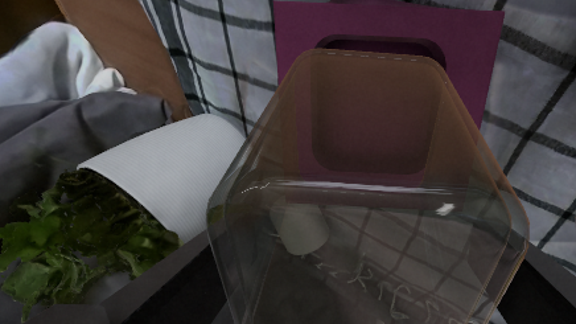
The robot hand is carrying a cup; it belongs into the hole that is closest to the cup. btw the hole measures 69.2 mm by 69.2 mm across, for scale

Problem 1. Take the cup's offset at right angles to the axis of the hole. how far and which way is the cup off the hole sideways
5.7 mm left
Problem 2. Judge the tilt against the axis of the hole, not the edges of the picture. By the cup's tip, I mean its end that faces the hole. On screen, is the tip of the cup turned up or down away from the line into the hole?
up
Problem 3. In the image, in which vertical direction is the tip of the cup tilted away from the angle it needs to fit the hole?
Up
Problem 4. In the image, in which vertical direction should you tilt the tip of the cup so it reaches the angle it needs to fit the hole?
Down
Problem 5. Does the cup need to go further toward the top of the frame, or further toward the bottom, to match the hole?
Further toward the top
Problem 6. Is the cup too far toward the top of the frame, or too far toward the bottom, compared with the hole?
Too far toward the bottom
